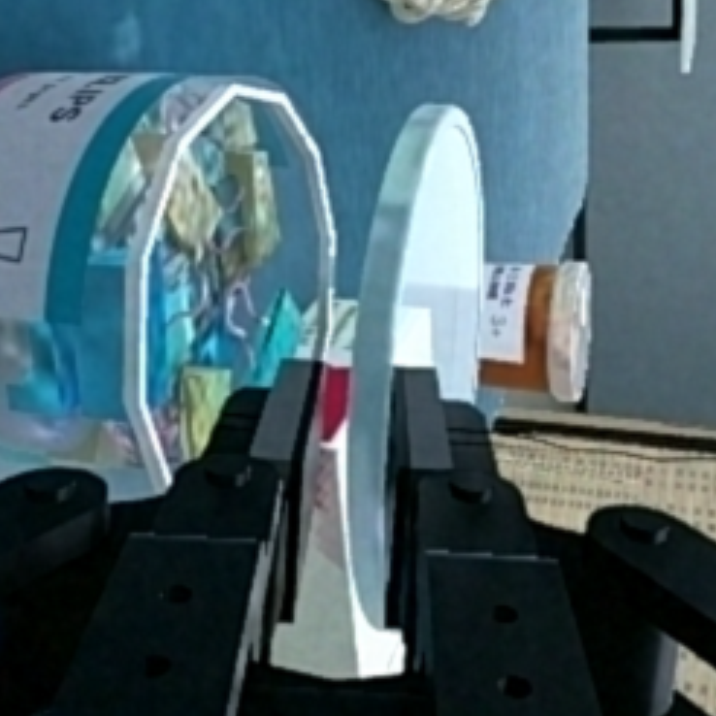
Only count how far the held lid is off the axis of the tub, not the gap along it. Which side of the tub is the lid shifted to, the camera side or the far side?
The camera side, 5.2 mm.
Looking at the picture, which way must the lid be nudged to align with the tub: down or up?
Up
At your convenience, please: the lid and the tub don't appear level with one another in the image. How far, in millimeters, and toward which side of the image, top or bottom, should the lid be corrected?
Toward the top, 8.3 mm
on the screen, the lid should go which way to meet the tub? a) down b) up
b
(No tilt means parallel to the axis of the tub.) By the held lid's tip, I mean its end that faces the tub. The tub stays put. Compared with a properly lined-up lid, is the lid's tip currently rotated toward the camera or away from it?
The tip is rotated 5° toward the camera.
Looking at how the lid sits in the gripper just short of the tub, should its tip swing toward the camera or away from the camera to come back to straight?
Its tip should swing 5° away from the camera.
